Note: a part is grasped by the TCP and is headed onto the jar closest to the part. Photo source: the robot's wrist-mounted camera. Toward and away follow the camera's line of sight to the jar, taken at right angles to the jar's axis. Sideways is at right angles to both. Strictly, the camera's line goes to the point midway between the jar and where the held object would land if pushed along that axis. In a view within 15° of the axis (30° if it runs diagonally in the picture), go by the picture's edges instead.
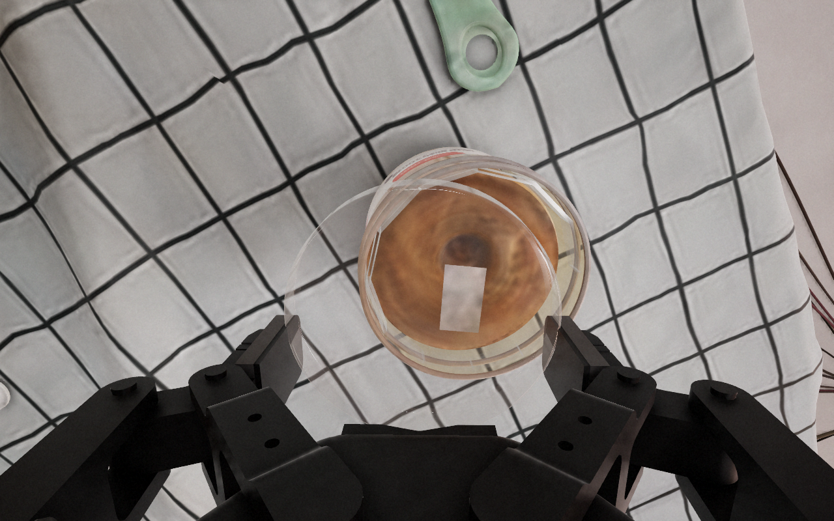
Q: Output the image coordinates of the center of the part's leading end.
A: (422, 307)

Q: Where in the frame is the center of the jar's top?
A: (477, 281)

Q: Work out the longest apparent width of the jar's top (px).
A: 238 px

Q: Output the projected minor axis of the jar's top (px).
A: 211 px

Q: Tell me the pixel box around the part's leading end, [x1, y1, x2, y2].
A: [294, 178, 551, 412]

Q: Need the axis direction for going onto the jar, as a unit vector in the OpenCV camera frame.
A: [-0.09, -0.34, 0.94]

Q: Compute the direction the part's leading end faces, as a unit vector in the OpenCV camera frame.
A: [0.02, -0.33, 0.94]

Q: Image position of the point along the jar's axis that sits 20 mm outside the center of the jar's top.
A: (491, 306)

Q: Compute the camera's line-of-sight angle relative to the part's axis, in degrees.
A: 25.7°

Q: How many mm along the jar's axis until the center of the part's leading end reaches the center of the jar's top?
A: 9 mm

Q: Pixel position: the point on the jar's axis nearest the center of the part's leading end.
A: (483, 292)

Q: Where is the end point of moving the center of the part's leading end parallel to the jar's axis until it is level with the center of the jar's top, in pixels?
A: (419, 296)

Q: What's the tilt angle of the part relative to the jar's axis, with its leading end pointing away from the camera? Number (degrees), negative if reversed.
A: 2.8

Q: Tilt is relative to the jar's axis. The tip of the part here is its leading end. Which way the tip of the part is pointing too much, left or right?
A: It points too much to the right.
